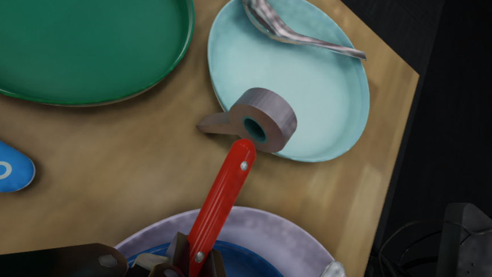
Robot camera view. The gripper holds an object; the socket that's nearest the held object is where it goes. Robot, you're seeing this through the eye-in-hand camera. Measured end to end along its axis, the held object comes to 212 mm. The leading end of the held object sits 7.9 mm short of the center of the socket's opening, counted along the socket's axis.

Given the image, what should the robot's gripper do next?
Swing the object's tail end 11° to the left and 6° toward the viewer, pivoting on its leading end. Shift the object 1 mm to the left and 1 mm away from the viewer. Then guide it straight in.
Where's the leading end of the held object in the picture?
(249, 140)
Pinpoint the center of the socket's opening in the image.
(254, 130)
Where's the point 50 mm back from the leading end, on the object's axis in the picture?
(209, 219)
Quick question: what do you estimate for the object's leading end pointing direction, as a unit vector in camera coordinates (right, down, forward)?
[0.45, -0.85, 0.28]
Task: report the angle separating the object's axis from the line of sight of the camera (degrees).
68°
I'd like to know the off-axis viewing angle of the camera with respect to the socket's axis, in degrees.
59°
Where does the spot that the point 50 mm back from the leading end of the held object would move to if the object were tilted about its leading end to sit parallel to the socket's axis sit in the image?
(195, 209)
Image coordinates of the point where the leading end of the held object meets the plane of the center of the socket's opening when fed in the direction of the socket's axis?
(257, 131)
